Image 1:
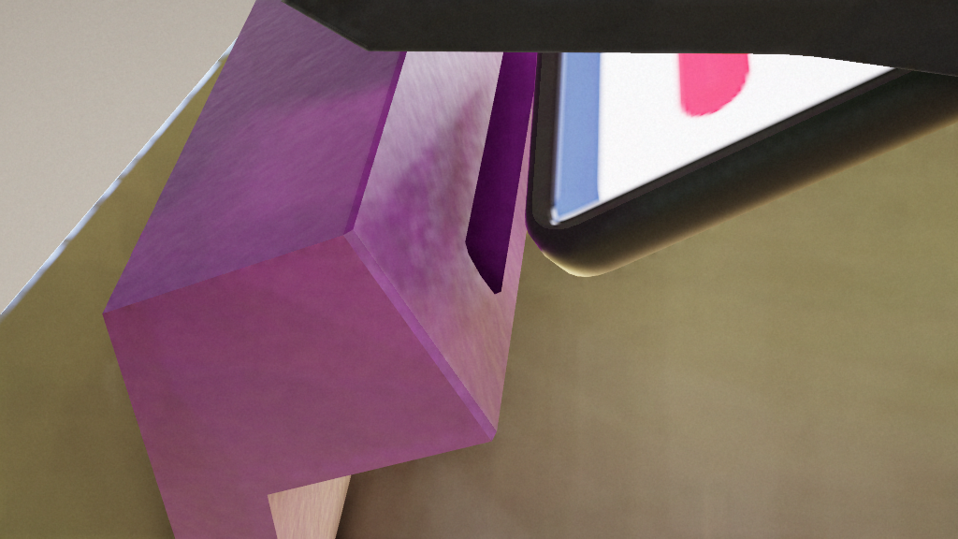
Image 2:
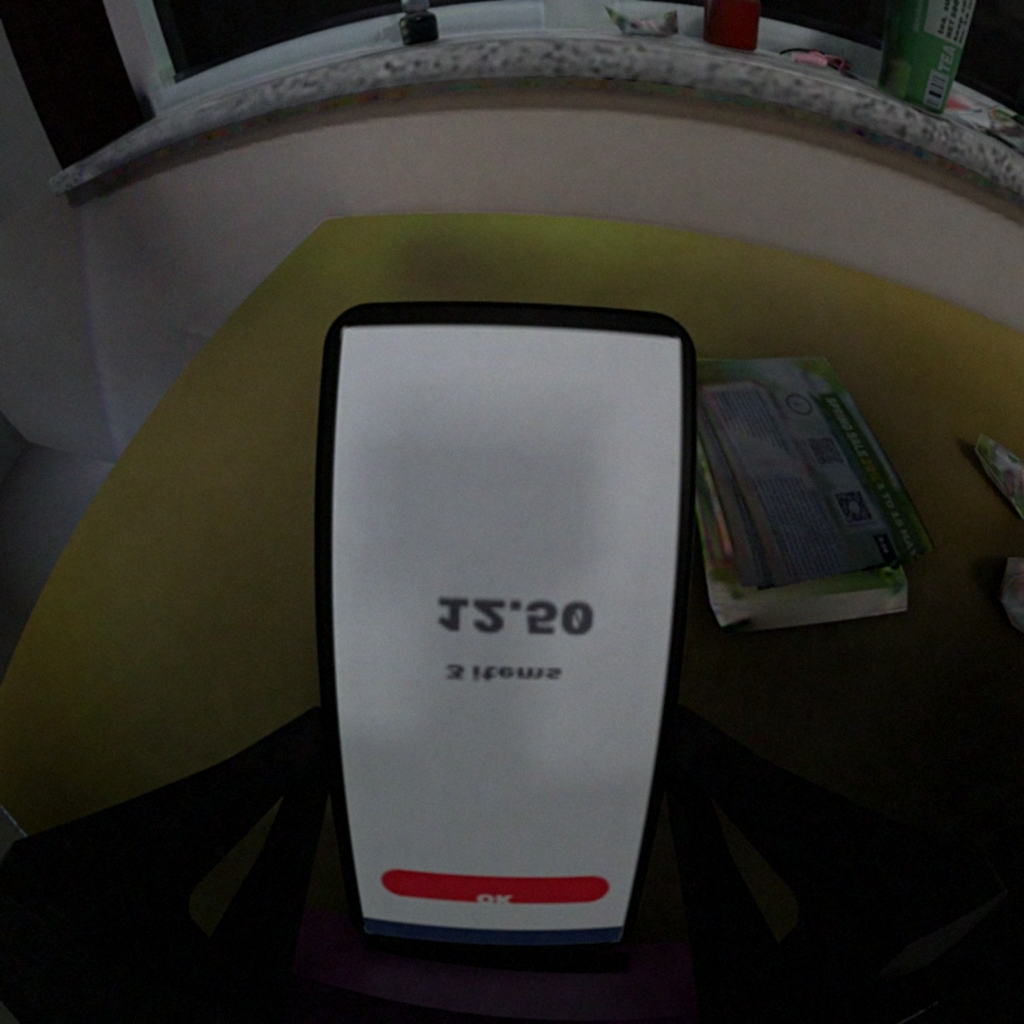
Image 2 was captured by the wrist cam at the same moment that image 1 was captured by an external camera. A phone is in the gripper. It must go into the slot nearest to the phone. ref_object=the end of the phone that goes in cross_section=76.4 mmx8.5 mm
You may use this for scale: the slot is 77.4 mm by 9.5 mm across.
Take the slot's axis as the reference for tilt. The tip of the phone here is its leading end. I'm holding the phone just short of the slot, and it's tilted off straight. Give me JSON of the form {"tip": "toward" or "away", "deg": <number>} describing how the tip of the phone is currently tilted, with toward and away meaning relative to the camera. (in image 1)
{"tip": "away", "deg": 5.8}

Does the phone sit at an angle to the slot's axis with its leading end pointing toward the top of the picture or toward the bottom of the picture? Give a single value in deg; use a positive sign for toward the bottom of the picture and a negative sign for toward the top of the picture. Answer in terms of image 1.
7.8

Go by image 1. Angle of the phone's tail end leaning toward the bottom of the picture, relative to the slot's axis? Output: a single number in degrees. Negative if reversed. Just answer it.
-7.8

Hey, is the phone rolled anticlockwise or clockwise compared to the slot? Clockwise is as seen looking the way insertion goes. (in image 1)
anticlockwise

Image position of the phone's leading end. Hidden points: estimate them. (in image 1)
(545, 84)

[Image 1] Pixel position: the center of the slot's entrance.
(514, 95)

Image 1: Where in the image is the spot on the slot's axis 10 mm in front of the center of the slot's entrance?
(578, 72)

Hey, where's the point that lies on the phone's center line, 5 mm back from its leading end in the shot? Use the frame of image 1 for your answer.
(574, 68)

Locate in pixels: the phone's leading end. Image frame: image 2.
(491, 946)

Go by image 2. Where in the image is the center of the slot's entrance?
(492, 958)

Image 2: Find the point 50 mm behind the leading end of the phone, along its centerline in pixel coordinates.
(495, 813)

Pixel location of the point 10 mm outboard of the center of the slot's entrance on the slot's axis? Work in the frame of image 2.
(493, 933)

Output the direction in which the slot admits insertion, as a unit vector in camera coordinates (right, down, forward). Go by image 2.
[-0.03, 0.99, -0.13]

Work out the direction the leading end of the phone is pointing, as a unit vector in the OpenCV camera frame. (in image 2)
[-0.03, 1.00, 0.04]

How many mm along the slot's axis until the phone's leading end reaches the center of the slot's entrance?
4.8 mm

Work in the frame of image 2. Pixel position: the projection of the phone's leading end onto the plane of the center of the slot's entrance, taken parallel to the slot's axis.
(491, 957)

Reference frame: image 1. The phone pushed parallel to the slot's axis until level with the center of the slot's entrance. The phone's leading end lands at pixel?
(515, 95)
